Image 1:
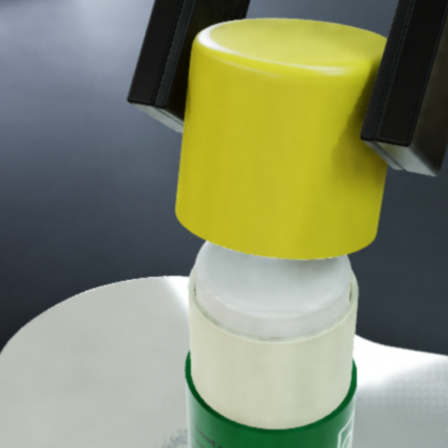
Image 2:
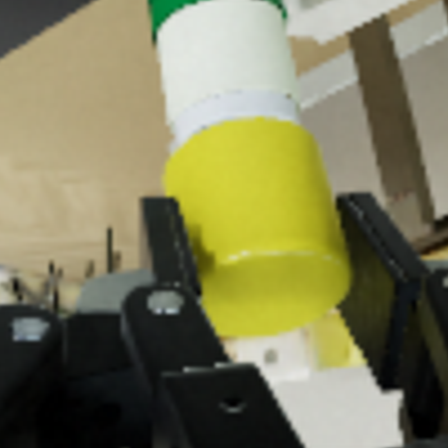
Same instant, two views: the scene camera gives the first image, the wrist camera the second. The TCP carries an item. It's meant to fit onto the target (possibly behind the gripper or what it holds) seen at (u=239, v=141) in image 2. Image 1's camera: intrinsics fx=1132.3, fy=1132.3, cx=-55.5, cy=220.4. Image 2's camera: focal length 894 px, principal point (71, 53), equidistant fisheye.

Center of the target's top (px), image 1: (271, 261)
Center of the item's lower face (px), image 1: (273, 219)
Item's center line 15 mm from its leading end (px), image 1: (285, 130)
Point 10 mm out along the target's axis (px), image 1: (272, 214)
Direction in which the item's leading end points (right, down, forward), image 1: [0.00, 0.92, 0.40]
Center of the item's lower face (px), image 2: (242, 170)
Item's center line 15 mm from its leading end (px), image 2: (255, 233)
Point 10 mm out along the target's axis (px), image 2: (246, 188)
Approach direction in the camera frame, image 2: [-0.07, -0.87, 0.48]
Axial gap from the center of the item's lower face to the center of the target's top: 7.1 mm
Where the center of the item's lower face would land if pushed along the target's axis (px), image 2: (237, 137)
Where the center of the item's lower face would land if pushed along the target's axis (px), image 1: (273, 252)
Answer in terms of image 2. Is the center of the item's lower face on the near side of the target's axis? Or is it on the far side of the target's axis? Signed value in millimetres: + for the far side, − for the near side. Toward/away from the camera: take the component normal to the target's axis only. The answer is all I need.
-2.4
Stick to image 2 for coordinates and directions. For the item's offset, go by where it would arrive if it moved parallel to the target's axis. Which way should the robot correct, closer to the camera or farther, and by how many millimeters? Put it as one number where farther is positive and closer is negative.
+2.4 mm
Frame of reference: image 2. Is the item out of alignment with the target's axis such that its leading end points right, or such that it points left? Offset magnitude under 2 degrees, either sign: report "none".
Left
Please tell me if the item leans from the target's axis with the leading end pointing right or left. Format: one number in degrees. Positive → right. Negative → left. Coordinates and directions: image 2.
-3
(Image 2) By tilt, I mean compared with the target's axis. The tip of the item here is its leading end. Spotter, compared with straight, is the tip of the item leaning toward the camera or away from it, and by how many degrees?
Away from the camera, 18°
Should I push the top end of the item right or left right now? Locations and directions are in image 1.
Left
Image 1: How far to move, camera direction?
2.4 mm toward the camera.
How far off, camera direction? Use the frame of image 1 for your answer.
2.4 mm too far from the camera.
